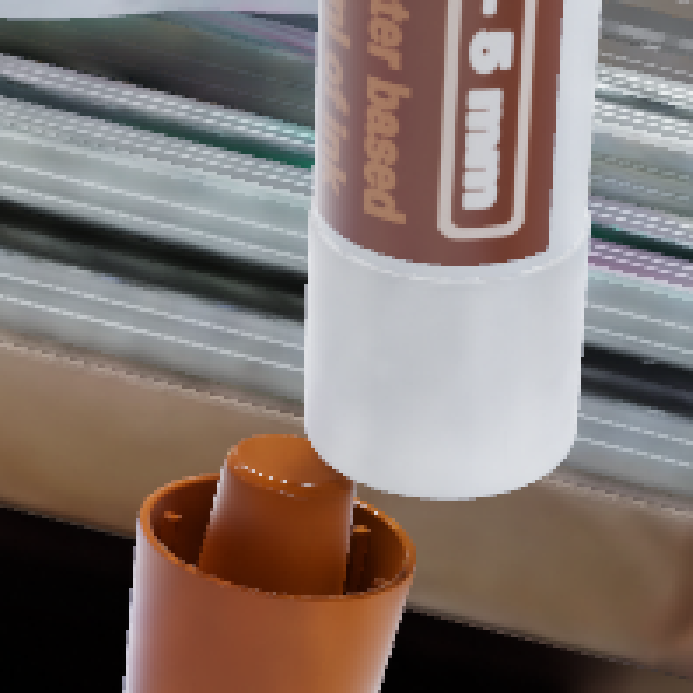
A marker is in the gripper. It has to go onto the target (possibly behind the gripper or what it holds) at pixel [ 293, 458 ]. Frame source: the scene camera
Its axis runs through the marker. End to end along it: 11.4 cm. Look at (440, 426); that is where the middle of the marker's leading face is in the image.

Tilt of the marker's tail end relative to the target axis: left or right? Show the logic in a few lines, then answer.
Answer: Bottom at (440, 426)
20 mm back along its center line: (453, 158)
If it were straight, that would be at (496, 143)
The difference has a component of 40.8 px left
At about 15.75 px/mm, that's 40.8 / 15.75 = 2.6 mm
Its tail end leans asin(2.6 / 20) = 7° that way, so its bottom points right
Answer: Left

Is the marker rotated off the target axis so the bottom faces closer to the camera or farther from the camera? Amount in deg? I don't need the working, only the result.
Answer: Farther, 9°

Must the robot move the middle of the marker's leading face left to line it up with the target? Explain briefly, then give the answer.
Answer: Bottom at (440, 426), target at (293, 458)
Gap along the axis ≈ 4.4 mm
Pushed straight on, it lands at (428, 486)
Its miss has a component of 137.8 px right
Scale that way ≈ 15.17 px/mm
Offset = 137.8 / 15.17 = 9.1 mm
Answer: Yes
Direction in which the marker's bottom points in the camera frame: [-0.06, 0.88, 0.48]
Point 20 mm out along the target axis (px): (345, 177)
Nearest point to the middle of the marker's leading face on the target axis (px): (304, 397)
